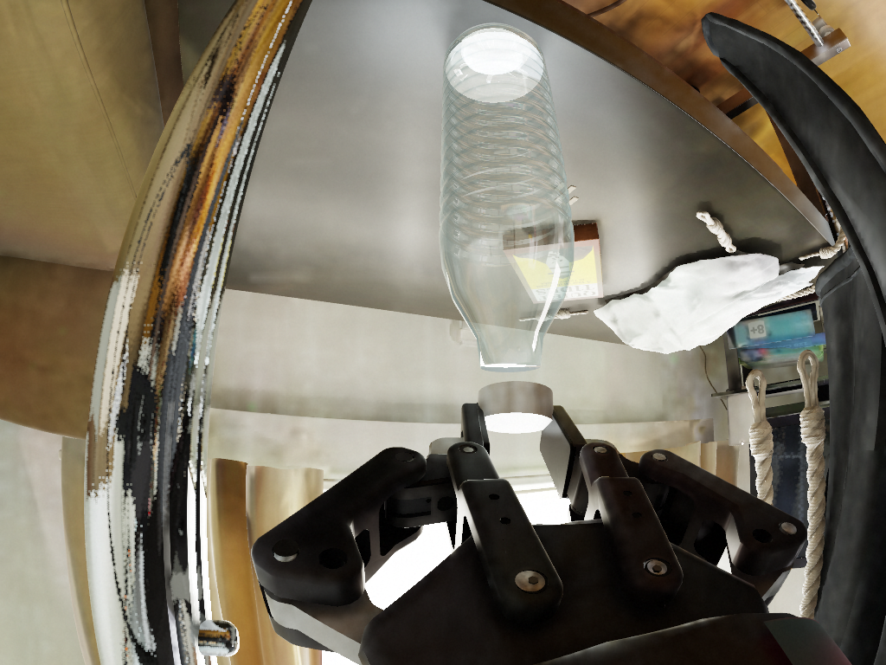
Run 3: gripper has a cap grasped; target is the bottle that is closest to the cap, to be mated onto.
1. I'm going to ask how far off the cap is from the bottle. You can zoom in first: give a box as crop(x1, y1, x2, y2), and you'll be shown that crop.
crop(430, 360, 550, 480)
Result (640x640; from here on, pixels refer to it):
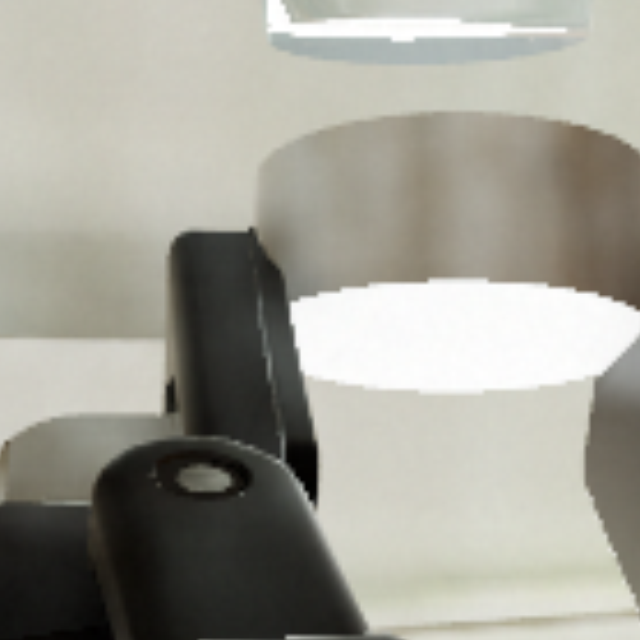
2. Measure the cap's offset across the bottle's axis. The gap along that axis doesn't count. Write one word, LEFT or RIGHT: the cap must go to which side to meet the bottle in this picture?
LEFT
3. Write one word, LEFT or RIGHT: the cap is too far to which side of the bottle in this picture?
RIGHT
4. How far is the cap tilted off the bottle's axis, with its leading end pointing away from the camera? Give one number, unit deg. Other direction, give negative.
13
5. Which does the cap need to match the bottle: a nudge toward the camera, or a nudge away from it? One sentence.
It needs a nudge away from the camera.
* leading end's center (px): x=454, y=183
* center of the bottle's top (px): x=429, y=37
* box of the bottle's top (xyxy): [265, 5, 593, 65]
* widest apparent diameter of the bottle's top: 328 px
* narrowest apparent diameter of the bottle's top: 59 px
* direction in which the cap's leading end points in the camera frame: [0.06, -0.89, 0.46]
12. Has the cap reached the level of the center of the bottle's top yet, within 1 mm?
no
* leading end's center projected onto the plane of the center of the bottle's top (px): x=451, y=27
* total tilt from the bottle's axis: 13°
